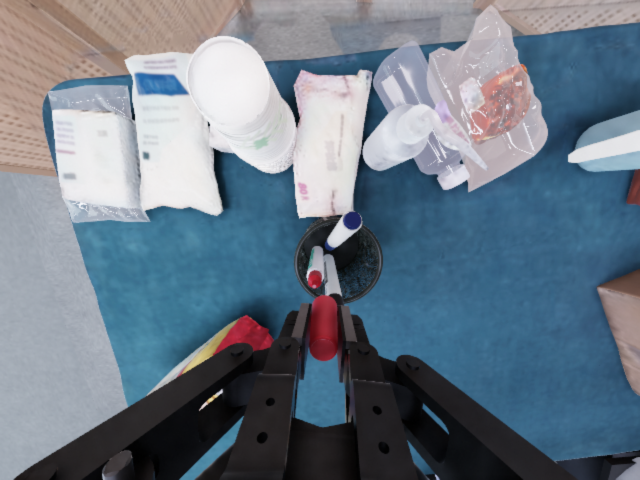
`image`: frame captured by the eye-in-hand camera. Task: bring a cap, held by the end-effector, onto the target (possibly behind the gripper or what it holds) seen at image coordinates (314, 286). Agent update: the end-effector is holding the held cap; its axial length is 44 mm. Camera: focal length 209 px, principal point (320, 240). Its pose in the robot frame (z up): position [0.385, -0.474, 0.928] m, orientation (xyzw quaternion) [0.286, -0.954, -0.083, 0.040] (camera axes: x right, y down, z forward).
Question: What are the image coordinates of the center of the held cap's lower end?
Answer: (324, 306)

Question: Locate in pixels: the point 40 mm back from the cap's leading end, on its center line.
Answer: (323, 344)

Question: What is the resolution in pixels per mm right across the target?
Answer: 1.2

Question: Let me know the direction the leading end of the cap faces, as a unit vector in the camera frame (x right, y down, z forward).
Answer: [0.03, -0.17, 0.98]

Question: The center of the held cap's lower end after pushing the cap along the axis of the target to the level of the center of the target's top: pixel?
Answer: (322, 289)

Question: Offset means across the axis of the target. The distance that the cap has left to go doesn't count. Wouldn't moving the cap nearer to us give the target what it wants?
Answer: Yes

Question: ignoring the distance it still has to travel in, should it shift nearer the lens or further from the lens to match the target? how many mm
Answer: nearer the lens, 3 mm

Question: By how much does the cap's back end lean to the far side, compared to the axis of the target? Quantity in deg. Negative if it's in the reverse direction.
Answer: -1

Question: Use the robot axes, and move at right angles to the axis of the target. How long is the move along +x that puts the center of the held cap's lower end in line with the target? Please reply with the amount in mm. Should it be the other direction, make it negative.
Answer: 7

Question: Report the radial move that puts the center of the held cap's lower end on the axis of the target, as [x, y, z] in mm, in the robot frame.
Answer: [7.4, 1.5, 0.0]

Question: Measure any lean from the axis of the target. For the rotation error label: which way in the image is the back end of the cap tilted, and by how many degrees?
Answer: Left, 4°

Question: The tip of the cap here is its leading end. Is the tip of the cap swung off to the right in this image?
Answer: Yes.

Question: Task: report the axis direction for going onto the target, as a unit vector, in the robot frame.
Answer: [0.00, 0.00, -1.00]

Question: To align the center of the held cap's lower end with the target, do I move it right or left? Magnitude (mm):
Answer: left, 7 mm
